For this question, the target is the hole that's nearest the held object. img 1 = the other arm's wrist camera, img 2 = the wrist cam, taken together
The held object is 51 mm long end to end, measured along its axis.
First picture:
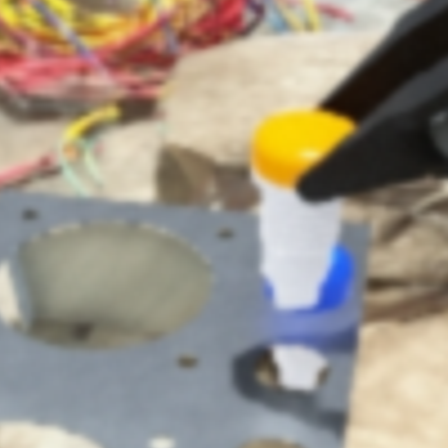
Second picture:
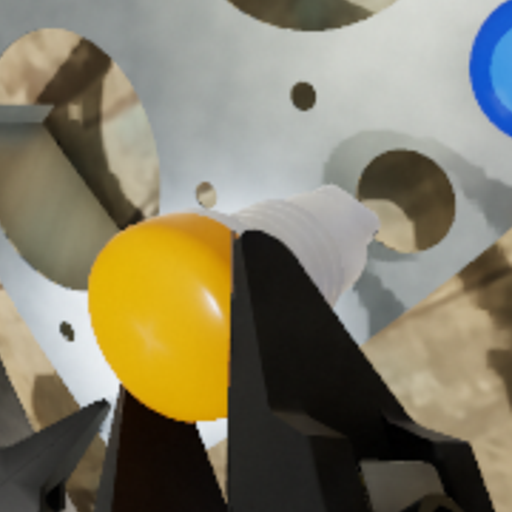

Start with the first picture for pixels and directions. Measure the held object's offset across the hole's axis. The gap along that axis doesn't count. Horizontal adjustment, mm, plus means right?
1.5 mm
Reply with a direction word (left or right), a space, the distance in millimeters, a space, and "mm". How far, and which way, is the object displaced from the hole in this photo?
left 1.5 mm
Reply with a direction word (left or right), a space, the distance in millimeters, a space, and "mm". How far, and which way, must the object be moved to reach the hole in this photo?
right 1.5 mm
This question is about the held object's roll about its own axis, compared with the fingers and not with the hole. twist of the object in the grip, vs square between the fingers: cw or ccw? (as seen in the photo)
ccw
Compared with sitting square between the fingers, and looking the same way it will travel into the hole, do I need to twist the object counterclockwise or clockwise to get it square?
clockwise
